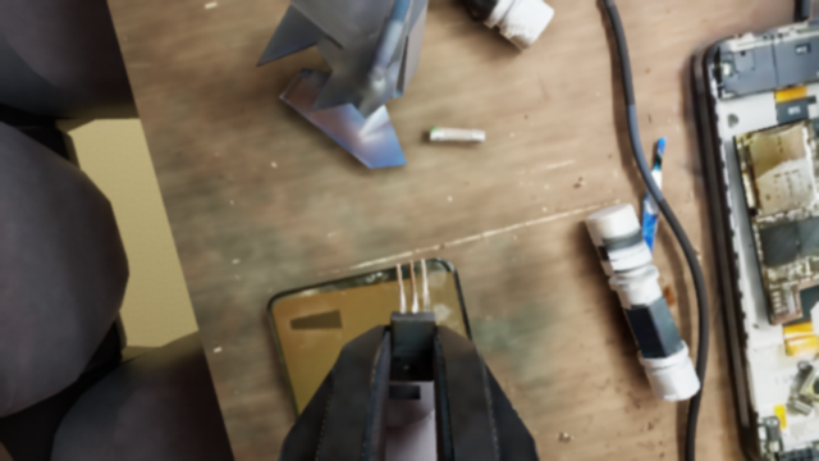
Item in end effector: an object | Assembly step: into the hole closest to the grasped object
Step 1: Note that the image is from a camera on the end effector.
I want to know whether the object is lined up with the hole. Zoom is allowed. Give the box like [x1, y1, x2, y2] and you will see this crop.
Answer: [300, 240, 510, 450]
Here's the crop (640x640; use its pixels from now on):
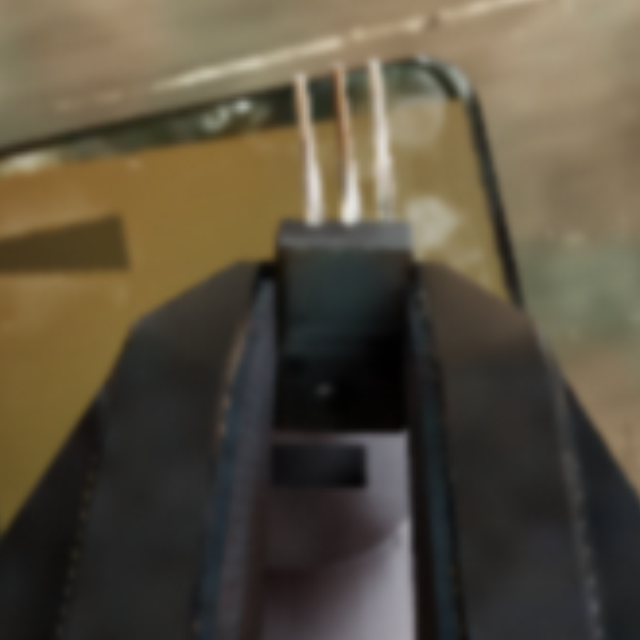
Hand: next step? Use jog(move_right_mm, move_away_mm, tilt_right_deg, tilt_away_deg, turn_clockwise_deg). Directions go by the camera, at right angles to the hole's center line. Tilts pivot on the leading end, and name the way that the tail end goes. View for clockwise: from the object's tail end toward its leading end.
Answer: jog(-3.6, -0.2, 1, -6, -2)
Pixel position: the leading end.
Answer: (334, 416)
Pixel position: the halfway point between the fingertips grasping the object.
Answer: (339, 282)
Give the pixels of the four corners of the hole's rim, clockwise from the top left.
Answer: (218, 442), (366, 444), (367, 488), (214, 486)
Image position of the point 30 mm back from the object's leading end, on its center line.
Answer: (337, 83)
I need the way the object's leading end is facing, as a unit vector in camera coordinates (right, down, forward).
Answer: [-0.01, 0.94, 0.34]
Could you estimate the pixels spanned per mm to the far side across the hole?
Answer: 8.5
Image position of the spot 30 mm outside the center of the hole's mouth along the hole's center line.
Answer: (293, 163)
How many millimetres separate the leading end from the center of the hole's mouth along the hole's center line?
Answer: 5 mm
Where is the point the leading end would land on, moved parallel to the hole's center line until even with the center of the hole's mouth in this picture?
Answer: (334, 463)
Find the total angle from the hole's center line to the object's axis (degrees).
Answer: 7°
